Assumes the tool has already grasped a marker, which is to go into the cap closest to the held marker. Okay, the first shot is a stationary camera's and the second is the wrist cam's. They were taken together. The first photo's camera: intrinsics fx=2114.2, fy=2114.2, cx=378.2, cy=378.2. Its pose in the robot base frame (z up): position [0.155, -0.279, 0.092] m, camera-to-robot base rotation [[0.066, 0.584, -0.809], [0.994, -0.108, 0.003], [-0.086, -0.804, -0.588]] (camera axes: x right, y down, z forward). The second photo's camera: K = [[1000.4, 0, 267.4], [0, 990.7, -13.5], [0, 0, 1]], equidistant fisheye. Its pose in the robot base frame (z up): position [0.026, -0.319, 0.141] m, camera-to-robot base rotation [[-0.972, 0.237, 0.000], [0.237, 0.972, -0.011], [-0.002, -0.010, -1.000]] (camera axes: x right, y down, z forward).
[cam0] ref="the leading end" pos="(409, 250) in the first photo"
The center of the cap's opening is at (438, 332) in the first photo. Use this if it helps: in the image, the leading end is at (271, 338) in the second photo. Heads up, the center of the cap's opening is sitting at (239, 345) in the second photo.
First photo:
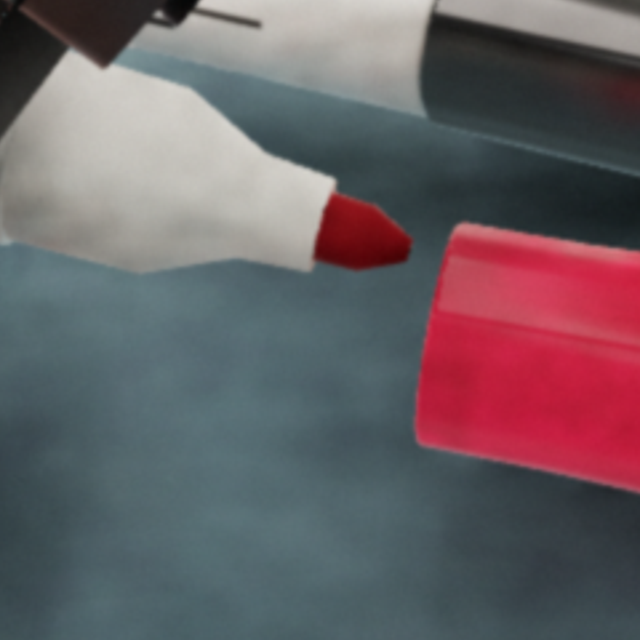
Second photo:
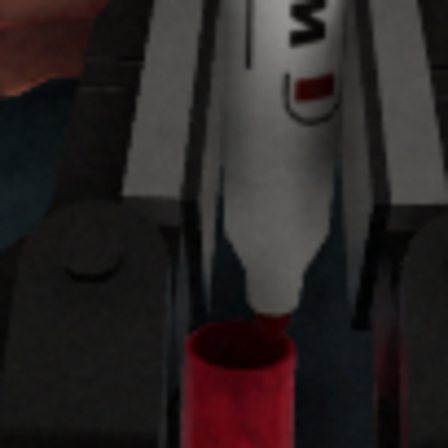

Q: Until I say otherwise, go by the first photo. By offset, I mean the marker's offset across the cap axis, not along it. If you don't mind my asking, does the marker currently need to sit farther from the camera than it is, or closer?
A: closer

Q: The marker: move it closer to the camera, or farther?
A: Closer

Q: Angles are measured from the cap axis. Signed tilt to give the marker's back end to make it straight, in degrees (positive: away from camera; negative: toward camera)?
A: +4.5°

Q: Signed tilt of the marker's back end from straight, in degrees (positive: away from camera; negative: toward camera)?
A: -4.5°

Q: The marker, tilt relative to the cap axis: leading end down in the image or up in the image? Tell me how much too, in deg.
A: down, 5.4°
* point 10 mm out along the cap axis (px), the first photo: (290, 305)
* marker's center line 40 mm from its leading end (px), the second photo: (283, 51)
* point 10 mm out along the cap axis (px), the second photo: (242, 279)
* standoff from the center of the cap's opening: 3 mm
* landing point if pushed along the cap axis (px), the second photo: (270, 358)
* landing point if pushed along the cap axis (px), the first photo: (454, 258)

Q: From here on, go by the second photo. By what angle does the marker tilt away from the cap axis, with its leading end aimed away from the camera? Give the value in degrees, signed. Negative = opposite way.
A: 7.0

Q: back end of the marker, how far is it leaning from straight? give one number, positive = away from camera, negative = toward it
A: -7.0°
